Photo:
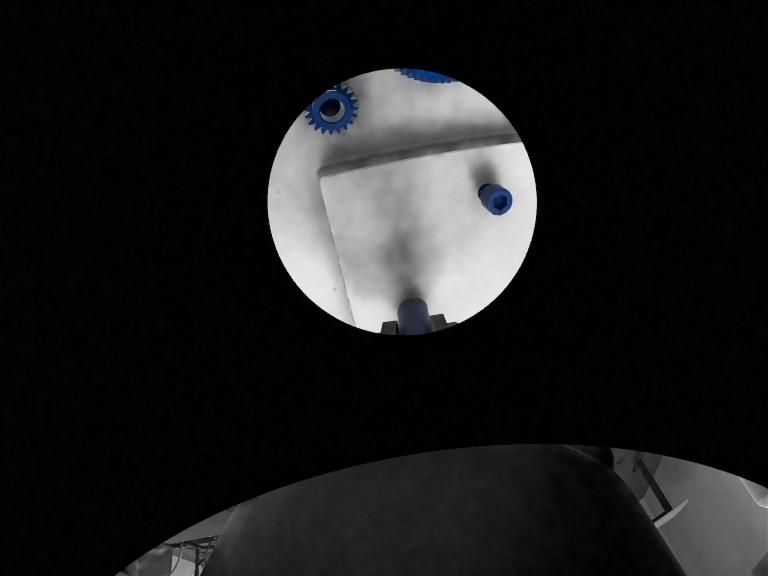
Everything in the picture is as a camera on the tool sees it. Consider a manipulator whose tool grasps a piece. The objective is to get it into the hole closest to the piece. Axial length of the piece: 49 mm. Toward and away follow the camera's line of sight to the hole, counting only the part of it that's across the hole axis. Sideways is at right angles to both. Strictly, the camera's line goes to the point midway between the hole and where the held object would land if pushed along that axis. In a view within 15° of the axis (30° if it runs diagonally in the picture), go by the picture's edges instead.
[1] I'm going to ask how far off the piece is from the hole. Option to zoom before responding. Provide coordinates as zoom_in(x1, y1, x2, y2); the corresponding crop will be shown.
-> zoom_in(360, 260, 460, 360)
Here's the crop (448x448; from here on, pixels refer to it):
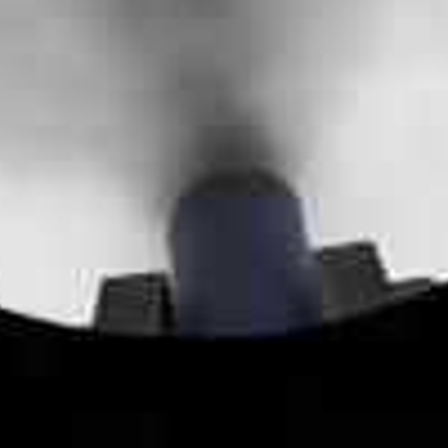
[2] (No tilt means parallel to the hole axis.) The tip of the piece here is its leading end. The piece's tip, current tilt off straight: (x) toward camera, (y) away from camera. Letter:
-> y
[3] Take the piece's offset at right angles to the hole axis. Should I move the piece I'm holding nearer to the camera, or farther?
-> I should move it farther.
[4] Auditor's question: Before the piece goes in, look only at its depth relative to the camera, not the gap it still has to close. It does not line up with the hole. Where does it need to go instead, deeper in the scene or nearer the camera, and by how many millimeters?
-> Deeper in the scene, 2.1 mm
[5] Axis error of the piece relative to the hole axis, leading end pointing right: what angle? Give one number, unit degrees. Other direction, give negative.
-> +8
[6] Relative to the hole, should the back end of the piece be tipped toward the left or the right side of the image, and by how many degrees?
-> Toward the right side, 8 degrees
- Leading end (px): (236, 229)
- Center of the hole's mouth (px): (235, 229)
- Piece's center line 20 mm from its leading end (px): (247, 325)
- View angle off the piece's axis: 31°
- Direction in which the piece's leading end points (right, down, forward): [0.01, -0.45, 0.89]
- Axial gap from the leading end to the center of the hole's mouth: 2.7 mm
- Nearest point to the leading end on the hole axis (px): (241, 242)
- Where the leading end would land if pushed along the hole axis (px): (230, 216)
